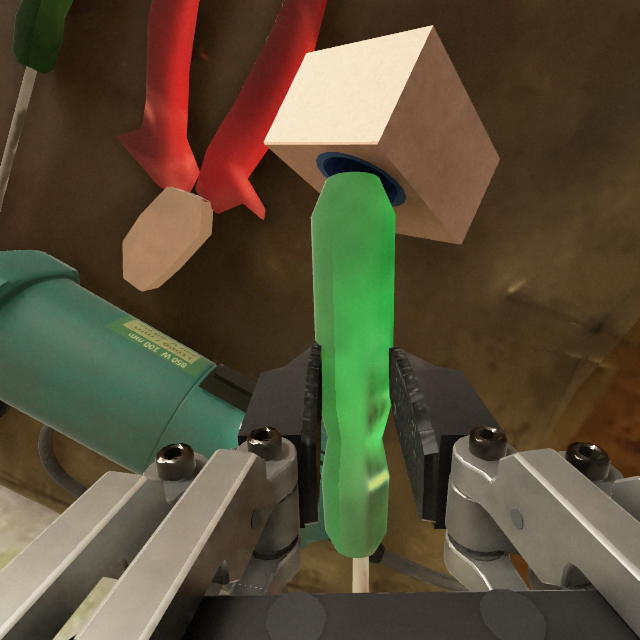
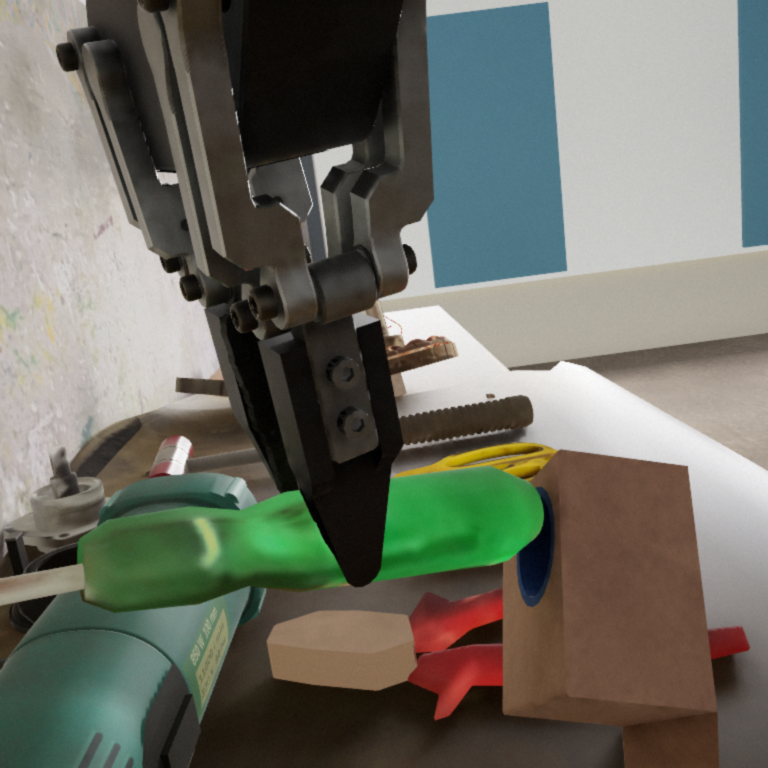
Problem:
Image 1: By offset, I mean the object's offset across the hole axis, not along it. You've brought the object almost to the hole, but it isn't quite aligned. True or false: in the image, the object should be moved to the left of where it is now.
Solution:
False
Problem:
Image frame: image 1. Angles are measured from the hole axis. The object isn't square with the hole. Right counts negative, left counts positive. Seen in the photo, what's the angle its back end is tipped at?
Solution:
-25.4°
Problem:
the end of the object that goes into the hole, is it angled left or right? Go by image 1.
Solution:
left
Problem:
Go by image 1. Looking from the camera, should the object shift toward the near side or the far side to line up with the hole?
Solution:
Far side
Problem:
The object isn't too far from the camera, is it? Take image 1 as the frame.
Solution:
No, it isn't.
